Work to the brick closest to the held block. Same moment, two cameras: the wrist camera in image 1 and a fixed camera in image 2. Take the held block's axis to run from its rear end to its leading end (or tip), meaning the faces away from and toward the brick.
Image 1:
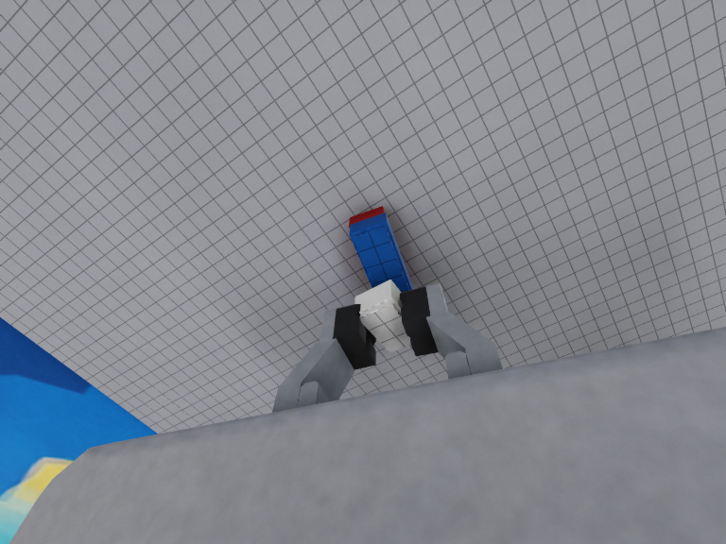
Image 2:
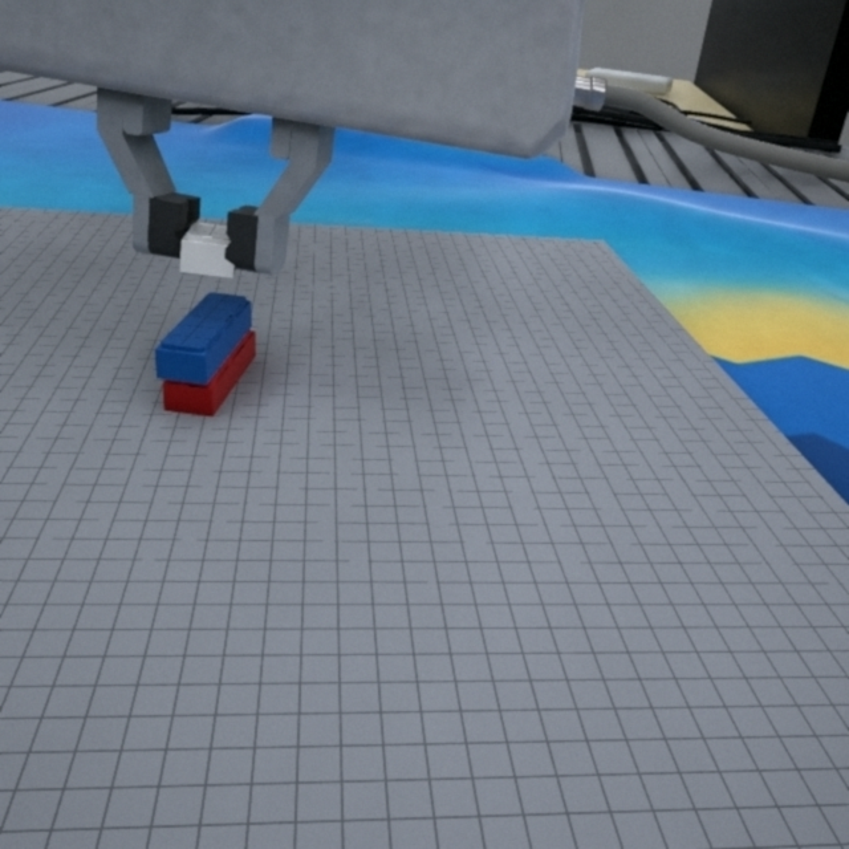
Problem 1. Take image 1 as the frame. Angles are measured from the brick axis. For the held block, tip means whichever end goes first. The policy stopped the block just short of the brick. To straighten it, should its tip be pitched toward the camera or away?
Its tip should be pitched away from the camera.
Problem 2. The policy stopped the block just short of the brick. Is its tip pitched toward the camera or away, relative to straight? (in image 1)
Its tip is pitched toward the camera.
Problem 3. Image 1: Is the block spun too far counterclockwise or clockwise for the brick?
Counterclockwise
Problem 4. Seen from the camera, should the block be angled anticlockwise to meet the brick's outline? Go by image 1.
No
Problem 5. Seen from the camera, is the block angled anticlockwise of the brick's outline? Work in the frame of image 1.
Yes
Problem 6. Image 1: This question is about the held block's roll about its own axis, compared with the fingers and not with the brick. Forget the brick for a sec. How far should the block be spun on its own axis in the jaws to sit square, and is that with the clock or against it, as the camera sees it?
14 degrees with the clock
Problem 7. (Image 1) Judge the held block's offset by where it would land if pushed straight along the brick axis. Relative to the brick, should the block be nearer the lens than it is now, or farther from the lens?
Nearer
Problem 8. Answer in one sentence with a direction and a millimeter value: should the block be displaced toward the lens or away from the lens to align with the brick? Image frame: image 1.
It should be displaced 3.2 mm toward the lens.
